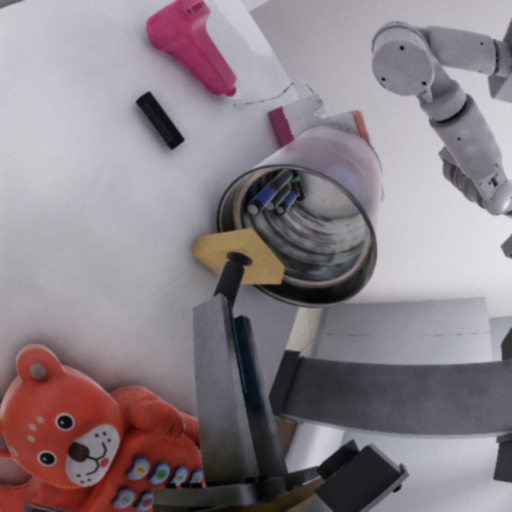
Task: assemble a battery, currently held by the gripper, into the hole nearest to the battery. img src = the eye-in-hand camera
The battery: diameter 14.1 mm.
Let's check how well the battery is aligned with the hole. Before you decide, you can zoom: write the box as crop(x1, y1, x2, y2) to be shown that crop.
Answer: crop(190, 220, 290, 320)
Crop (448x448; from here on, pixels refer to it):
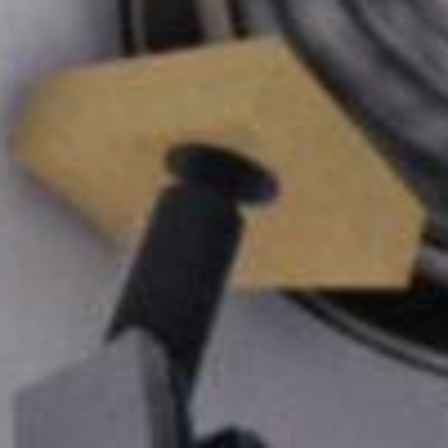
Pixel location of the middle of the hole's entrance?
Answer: (221, 175)
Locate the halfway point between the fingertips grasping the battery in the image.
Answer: (145, 424)
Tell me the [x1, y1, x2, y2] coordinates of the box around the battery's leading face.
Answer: [157, 175, 245, 231]
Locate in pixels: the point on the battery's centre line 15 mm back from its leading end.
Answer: (171, 290)
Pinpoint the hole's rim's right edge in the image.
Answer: (269, 192)
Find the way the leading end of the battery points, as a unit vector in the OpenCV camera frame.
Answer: [0.23, -0.77, 0.59]
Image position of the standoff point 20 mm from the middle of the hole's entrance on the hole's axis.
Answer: (182, 291)
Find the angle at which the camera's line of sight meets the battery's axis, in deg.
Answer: 57.2
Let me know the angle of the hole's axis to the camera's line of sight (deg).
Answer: 63.9
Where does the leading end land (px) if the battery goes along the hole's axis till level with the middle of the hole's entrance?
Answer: (219, 151)
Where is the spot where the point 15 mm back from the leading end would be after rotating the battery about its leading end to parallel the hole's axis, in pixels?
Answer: (169, 296)
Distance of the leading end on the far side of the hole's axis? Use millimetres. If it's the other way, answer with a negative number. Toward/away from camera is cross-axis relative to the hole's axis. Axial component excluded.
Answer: -7.6
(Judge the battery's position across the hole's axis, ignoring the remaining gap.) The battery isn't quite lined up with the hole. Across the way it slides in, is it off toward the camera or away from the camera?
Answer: toward
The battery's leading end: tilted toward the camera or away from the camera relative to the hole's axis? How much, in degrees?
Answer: 8.4° away
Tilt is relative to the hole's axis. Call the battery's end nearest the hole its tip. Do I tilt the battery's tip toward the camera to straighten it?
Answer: Yes.
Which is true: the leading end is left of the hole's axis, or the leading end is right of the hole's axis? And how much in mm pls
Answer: 1.5 mm left
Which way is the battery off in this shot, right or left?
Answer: It's off to the left.
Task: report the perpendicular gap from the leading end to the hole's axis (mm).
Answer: 7.7
